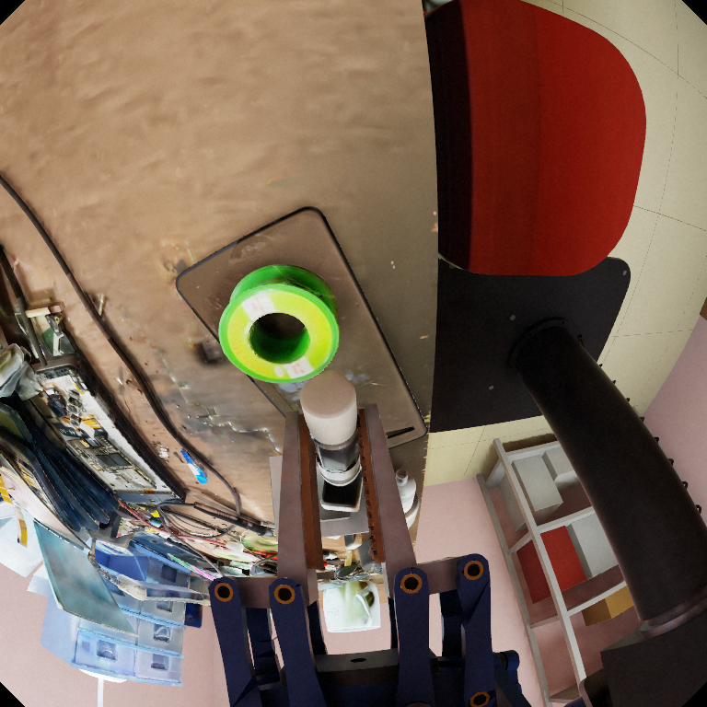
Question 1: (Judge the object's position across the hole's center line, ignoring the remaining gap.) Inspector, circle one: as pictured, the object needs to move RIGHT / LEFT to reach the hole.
Left
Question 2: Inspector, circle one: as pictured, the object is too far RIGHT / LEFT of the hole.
Right
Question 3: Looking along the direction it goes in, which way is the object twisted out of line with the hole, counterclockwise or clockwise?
It's twisted 14° clockwise out of line.
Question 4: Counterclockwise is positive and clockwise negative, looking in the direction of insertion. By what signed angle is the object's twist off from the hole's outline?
-14°
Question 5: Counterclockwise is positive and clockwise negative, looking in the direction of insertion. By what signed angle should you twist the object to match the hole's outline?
+14°
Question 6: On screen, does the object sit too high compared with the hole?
Yes
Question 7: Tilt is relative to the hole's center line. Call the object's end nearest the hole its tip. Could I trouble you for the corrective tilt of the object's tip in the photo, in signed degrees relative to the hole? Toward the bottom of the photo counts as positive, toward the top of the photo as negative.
-17°
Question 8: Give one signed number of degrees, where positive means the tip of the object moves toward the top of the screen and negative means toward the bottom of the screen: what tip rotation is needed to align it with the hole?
17
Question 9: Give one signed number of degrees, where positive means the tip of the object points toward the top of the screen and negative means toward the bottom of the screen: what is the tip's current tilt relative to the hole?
-17
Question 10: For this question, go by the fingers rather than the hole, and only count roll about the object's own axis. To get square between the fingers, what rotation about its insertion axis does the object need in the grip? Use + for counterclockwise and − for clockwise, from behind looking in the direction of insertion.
13°
